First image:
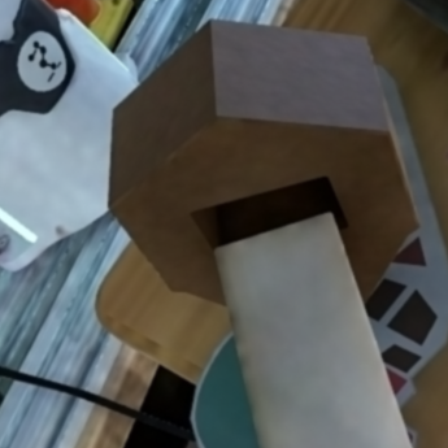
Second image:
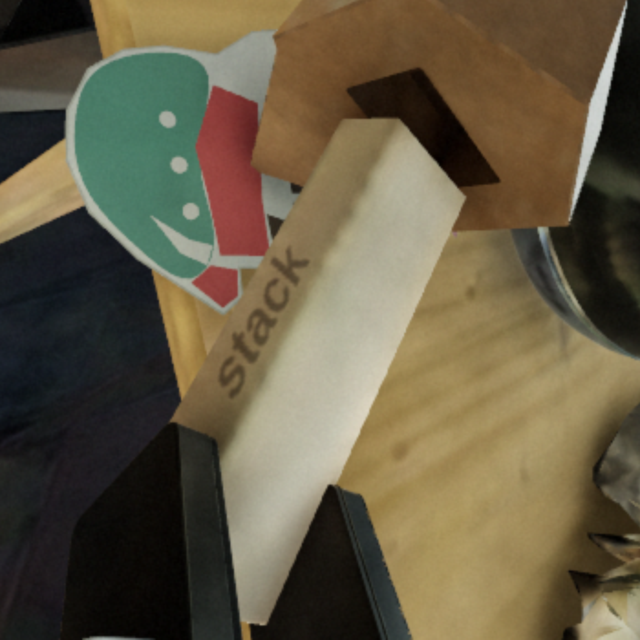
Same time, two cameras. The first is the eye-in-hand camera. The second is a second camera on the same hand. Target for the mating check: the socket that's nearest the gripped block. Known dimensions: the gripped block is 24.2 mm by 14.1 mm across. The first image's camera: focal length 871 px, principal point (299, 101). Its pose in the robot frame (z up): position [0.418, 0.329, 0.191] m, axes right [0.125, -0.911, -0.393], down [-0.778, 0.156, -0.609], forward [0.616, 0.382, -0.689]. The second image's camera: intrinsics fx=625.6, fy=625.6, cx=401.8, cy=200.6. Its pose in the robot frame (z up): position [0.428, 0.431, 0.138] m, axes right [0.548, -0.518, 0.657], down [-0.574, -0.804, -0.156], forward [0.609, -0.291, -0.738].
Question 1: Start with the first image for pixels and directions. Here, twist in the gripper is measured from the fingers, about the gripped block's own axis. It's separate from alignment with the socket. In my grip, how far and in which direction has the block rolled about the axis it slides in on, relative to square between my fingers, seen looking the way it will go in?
9° clockwise
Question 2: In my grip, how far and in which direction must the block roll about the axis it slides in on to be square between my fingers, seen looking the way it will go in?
9° counterclockwise
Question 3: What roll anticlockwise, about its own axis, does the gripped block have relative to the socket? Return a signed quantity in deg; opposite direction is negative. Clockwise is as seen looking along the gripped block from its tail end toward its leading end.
-6
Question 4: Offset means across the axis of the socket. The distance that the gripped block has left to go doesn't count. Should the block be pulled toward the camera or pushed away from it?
pulled
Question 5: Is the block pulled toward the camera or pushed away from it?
pushed
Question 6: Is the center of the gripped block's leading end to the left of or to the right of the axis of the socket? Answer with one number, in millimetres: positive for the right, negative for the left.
1
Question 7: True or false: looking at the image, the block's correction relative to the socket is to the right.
False
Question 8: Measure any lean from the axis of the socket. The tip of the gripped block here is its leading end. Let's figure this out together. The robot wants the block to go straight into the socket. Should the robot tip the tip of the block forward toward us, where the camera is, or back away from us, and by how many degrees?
Back away from us, 5 degrees.
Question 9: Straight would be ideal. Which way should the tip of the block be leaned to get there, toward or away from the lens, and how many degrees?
Away from the lens, 5°
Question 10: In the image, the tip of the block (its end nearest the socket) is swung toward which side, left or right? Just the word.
left
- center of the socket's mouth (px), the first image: (271, 220)
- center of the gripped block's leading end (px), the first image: (278, 245)
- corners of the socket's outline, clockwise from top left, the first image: (188, 212), (327, 175), (349, 227), (220, 261)
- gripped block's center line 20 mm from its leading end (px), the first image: (304, 336)
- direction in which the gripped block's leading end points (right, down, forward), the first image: [-0.26, -0.75, 0.61]
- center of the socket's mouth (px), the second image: (424, 136)
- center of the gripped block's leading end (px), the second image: (406, 158)
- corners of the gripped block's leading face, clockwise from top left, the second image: (341, 117), (399, 116), (467, 197), (411, 192)
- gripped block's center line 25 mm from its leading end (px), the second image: (345, 278)
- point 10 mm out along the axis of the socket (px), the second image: (402, 176)
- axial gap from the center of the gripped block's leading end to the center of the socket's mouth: 5 mm
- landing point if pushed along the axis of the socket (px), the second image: (416, 139)
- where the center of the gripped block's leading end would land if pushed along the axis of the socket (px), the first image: (276, 225)
